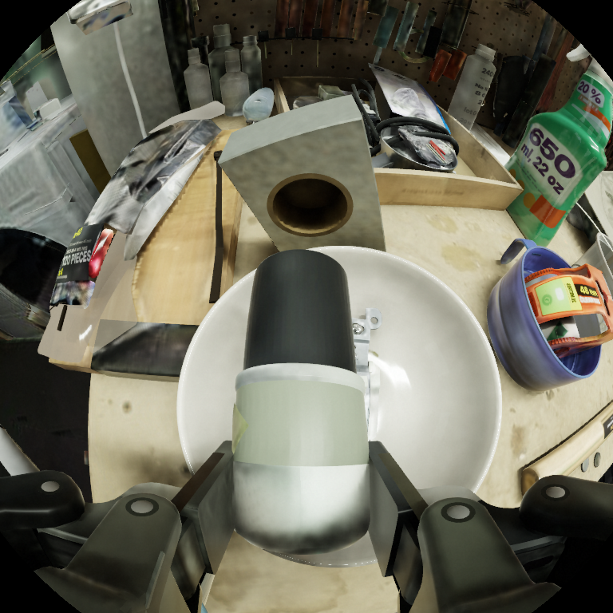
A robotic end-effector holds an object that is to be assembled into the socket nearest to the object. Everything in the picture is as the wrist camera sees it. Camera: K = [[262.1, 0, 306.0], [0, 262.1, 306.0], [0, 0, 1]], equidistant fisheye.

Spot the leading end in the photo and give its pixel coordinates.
(300, 278)

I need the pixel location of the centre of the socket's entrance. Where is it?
(310, 208)

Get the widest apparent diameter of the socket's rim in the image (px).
75 px

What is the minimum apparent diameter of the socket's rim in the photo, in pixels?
55 px

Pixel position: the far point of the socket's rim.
(309, 233)

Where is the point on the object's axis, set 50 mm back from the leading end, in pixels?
(299, 420)

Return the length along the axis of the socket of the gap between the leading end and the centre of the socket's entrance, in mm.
41.7 mm

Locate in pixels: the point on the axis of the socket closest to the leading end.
(311, 283)

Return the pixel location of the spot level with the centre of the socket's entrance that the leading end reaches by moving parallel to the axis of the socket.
(301, 203)

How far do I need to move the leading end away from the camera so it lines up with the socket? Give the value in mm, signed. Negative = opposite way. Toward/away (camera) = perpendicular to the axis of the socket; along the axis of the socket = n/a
3.4

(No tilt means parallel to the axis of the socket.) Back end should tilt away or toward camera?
away

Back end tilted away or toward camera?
toward

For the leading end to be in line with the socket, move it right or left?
right

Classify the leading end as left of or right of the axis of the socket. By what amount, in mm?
left, 4.1 mm
